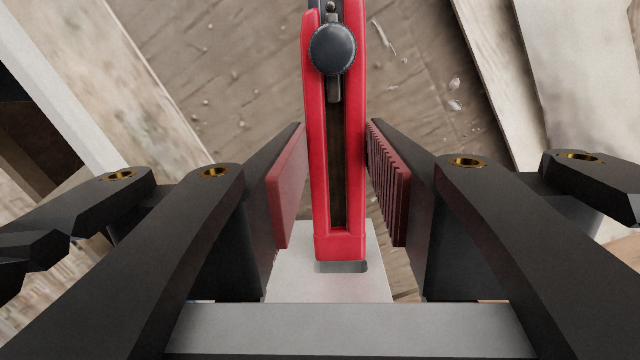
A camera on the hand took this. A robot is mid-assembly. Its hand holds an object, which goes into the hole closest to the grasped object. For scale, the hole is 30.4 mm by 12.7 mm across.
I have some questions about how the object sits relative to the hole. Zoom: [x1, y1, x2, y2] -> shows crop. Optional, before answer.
[200, 80, 420, 300]
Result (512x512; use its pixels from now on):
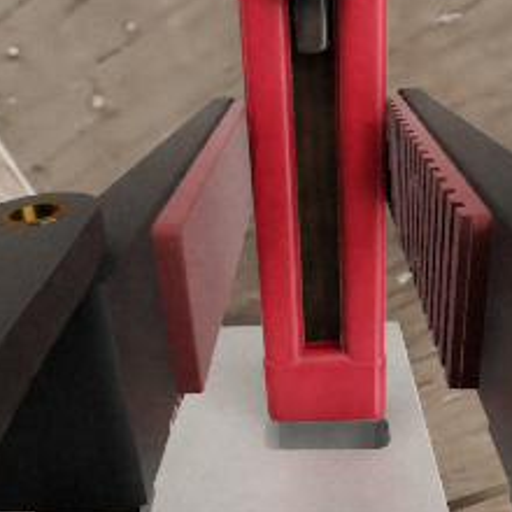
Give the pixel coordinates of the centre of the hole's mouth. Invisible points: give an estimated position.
(326, 431)
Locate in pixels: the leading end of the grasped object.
(326, 412)
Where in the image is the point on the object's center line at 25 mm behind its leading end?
(322, 324)
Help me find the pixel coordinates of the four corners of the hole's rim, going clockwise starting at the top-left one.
(266, 416), (386, 414), (392, 448), (261, 450)
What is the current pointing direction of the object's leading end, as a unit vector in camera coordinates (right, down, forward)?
[0.06, 0.94, 0.34]
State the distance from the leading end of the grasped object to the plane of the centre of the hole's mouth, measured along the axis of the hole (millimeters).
1.0
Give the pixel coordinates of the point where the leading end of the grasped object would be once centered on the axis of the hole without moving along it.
(325, 428)
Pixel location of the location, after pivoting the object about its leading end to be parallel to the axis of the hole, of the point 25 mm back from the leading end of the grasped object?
(321, 323)
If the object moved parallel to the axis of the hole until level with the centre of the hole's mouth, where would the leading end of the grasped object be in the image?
(326, 415)
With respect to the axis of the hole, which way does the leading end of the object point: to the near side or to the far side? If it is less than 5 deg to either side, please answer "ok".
ok
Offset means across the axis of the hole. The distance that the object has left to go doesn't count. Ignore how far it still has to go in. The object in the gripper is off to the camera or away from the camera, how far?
Away from the camera, 6.3 mm.
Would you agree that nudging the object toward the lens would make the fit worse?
No
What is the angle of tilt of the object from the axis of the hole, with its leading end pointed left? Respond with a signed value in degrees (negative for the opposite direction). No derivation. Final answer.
0.7
